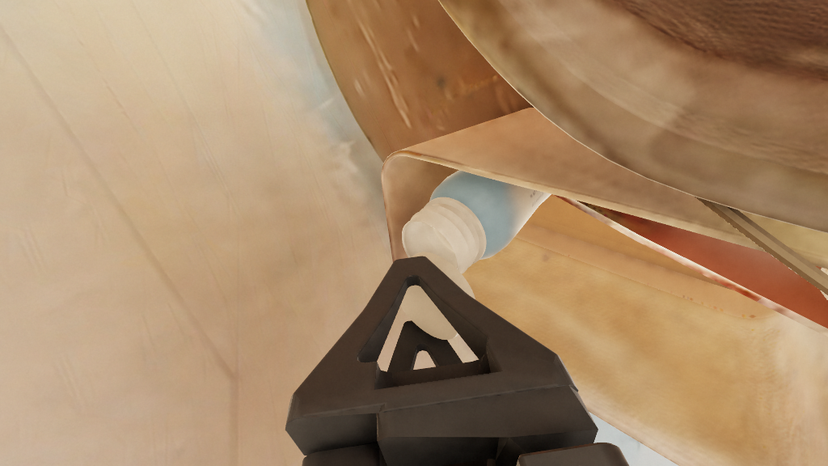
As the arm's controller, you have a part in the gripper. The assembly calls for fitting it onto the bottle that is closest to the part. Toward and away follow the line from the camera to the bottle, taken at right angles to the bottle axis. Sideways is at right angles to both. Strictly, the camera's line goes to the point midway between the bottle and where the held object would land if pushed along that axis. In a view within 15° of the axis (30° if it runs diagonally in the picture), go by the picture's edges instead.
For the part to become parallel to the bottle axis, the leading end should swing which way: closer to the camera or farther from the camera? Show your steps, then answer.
If it were straight, the part would be seen about 56° from end-on
It's seen about 58° from end-on
Its back end leans 58 - 56 = 2° farther from the camera, so its leading end points closer to the camera
Answer: farther

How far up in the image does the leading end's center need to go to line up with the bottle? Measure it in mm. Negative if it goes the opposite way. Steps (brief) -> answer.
Leading end at x=440, y=287, bottle at x=428, y=252
Gap along the axis ≈ 2.2 mm
Pushed straight on, it lands at x=443, y=284
Its miss has a component of 34.1 px down in the image
Scale that way ≈ 2.09 px/mm
Offset = 34.1 / 2.09 = 16.3 mm
Answer: 16.3
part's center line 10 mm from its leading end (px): x=427, y=300
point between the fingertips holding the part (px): x=414, y=293
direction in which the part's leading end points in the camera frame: [0.66, -0.49, 0.57]
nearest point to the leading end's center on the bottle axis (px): x=425, y=254
